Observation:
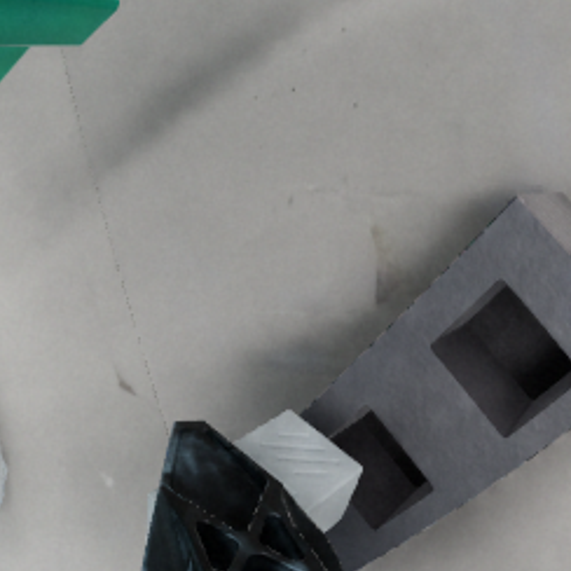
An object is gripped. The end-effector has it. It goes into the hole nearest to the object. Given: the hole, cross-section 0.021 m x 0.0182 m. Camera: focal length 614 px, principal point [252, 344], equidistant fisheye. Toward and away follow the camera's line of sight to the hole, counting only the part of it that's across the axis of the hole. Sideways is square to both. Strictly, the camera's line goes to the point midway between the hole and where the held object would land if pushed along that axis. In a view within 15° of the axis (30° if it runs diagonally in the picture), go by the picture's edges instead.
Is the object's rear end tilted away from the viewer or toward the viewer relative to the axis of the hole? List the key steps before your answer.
Leading end at [316, 464]
10 mm back along its center line: [282, 489]
If it were straight, that would be at [287, 484]
The difference has a component of 7.2 px away from the viewer
At about 3.81 px/mm, that's 7.2 / 3.81 = 1.9 mm
Its rear end leans asin(1.9 / 10) = 11° that way, so its leading end points toward the viewer
Answer: away
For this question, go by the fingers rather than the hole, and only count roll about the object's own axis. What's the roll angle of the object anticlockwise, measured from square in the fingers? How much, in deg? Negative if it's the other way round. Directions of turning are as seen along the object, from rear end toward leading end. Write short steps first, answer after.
Across its leading end, its midline runs from [281, 435] to [353, 494]
Square in the fingers, that would run from [282, 432] to [351, 497]
So it's rolled about 6° anticlockwise
Answer: 6
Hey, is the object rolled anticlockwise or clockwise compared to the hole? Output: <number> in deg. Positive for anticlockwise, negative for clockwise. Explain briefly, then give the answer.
Across its leading end, its midline runs from [281, 435] to [353, 494]
Matched to the hole, that would run from [286, 426] to [346, 502]
So it's rolled about 20° anticlockwise
Answer: 20
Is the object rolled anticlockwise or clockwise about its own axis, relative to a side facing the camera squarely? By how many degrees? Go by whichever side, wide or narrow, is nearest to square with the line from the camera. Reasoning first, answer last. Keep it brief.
Across its leading end, its midline runs from [281, 435] to [353, 494]
Square to the camera, that would run from [288, 425] to [345, 503]
So it's rolled about 23° anticlockwise
Answer: 23° anticlockwise
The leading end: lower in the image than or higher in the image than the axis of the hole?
higher
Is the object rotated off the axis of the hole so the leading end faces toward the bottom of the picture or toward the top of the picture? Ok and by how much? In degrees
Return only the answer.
0°
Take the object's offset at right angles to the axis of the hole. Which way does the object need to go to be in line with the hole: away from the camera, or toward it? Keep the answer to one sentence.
It needs to go toward the camera.
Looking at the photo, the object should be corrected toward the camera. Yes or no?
Yes
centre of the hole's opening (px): [370, 470]
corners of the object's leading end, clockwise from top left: [289, 406], [365, 466], [342, 519], [274, 462]
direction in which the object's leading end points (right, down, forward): [0.70, -0.34, 0.62]
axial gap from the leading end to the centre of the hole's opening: 4.0 mm
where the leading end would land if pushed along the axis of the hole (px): [327, 457]
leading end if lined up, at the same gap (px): [360, 478]
